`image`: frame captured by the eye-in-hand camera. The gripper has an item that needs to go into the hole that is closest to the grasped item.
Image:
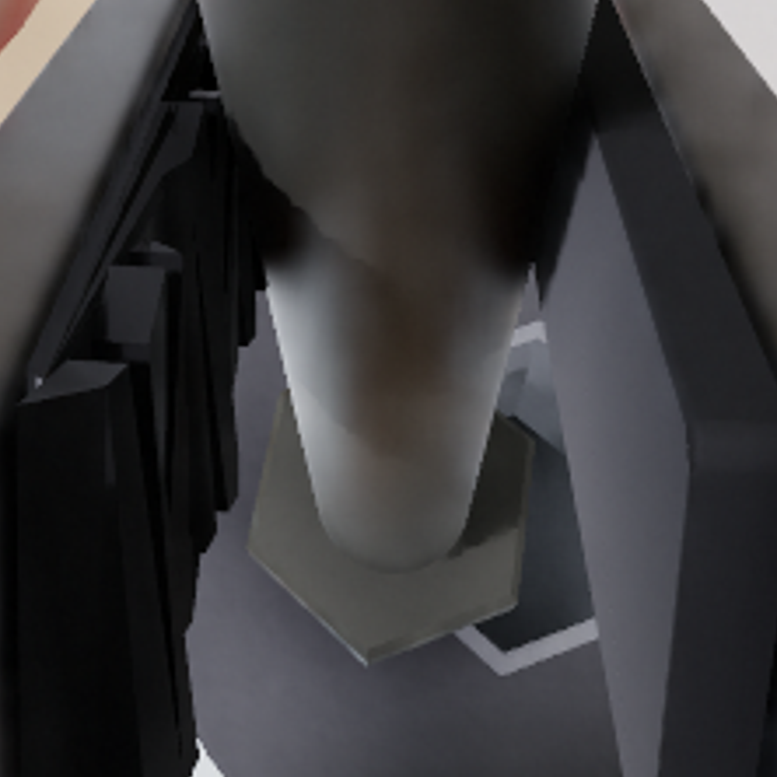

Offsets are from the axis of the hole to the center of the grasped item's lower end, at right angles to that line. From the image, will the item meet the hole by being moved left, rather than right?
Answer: No
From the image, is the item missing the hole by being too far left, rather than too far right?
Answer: Yes
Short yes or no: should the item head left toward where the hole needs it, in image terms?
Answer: No
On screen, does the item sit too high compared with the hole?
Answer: No
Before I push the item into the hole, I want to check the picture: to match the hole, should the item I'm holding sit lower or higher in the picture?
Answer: higher
